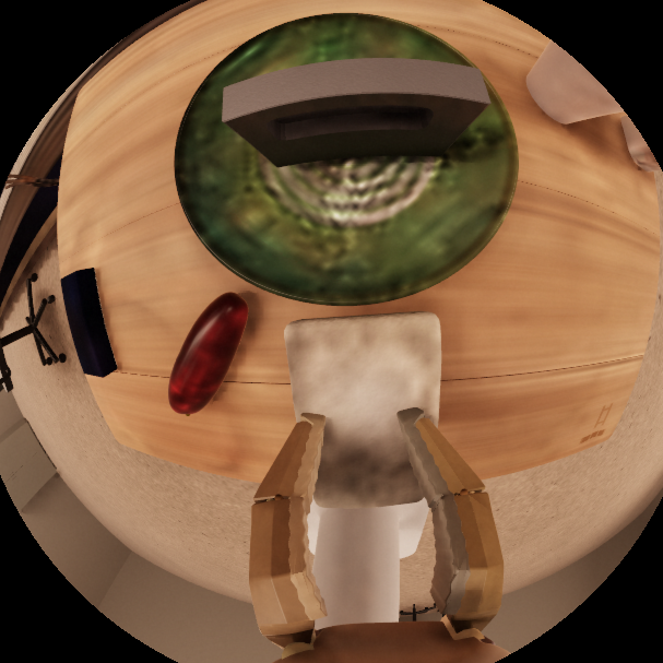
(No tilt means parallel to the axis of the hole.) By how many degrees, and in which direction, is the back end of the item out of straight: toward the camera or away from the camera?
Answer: 12°, toward the camera
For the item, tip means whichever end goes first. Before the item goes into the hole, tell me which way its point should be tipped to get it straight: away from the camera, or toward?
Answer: Toward
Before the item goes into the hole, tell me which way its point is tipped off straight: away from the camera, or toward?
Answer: Away
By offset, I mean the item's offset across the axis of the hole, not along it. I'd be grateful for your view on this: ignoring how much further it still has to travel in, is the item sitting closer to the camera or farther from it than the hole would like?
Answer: farther
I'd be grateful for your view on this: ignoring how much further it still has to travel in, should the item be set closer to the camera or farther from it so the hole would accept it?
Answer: closer
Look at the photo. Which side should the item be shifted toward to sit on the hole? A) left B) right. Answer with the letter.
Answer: B
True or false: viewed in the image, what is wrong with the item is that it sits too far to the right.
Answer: False
